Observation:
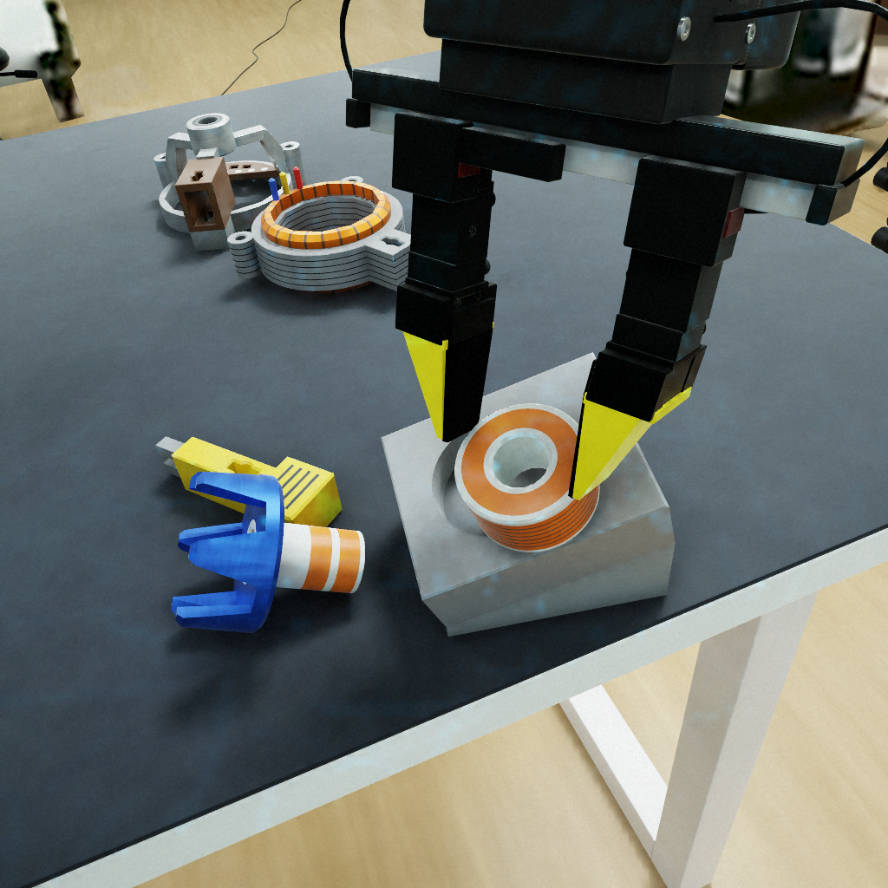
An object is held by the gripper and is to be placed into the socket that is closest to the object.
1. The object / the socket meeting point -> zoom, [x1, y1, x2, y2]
[330, 310, 670, 650]
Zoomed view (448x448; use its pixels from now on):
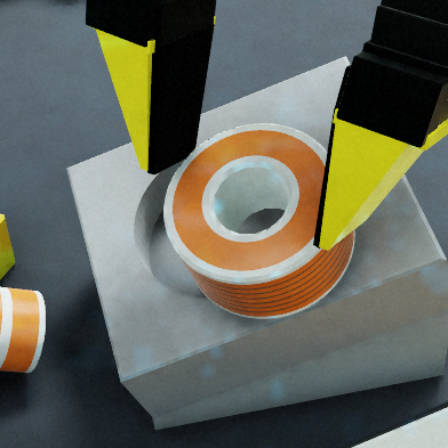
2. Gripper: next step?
Move the object 9.5 mm left and 14.7 mm to the far side. Then slide it straight in.
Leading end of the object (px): (269, 241)
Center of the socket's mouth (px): (218, 217)
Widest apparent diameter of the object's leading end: 170 px
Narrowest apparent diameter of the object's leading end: 147 px
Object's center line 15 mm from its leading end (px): (257, 214)
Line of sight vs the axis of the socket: 33°
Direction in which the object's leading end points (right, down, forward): [0.30, 0.50, 0.81]
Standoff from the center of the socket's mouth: 1.7 mm
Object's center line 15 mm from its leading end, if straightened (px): (257, 213)
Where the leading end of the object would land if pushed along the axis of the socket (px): (271, 244)
